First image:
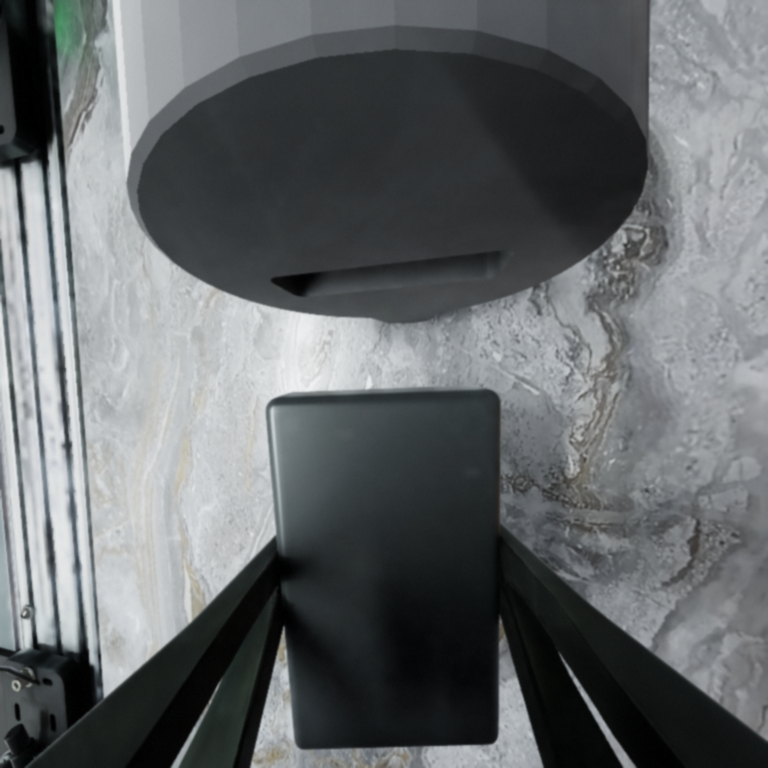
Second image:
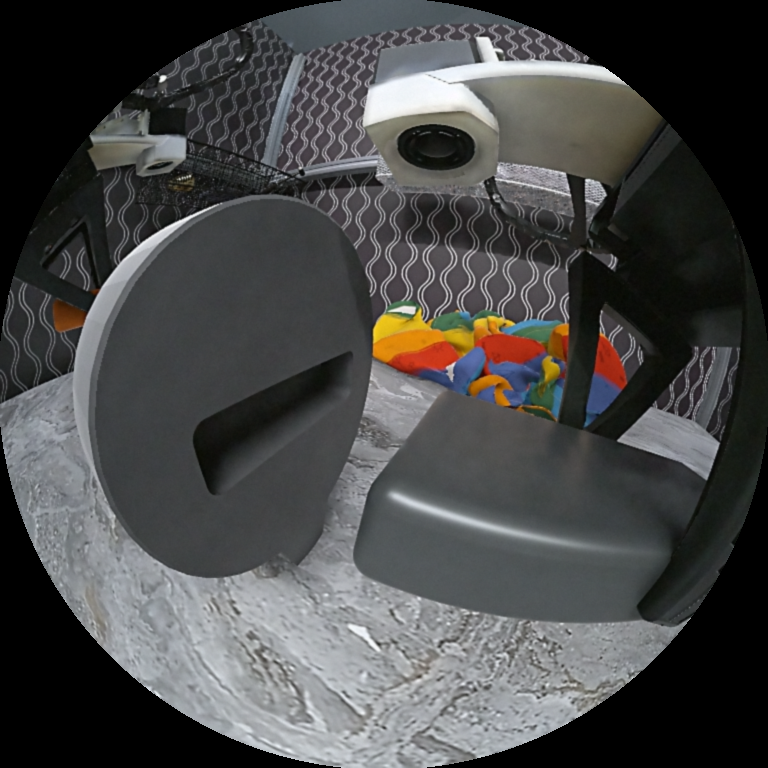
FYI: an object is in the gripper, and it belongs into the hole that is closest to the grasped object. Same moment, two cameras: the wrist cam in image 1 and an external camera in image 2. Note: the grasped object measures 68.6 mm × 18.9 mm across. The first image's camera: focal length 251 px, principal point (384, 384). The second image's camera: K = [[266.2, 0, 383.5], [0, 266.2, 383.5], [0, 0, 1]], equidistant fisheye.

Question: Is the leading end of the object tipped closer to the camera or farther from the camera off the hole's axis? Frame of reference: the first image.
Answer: Closer
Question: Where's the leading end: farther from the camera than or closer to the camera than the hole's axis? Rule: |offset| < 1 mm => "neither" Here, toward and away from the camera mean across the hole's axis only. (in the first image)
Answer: neither
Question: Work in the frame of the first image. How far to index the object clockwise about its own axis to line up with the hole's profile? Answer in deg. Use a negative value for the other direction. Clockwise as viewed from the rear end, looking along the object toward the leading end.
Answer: -10.4
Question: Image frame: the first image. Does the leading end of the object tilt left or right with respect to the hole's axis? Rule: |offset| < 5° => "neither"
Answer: neither
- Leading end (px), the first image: (382, 390)
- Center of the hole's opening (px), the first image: (385, 278)
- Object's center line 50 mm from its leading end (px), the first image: (388, 538)
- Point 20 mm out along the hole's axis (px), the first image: (387, 343)
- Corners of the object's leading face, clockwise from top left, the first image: (263, 398), (287, 391), (478, 383), (501, 389)
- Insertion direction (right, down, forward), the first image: [-0.03, -1.00, -0.04]
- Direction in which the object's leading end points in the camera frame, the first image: [-0.04, -0.99, -0.10]
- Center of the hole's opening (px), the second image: (297, 406)
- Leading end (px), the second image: (412, 444)
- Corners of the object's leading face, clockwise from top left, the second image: (440, 388), (427, 433), (343, 569), (364, 480)
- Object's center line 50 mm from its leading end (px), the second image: (595, 496)
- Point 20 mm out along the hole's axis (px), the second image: (359, 426)
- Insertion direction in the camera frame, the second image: [-0.93, -0.22, 0.29]
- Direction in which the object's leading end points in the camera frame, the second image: [-0.92, -0.28, 0.28]
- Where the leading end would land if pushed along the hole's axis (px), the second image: (293, 407)
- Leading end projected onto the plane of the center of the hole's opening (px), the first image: (378, 278)
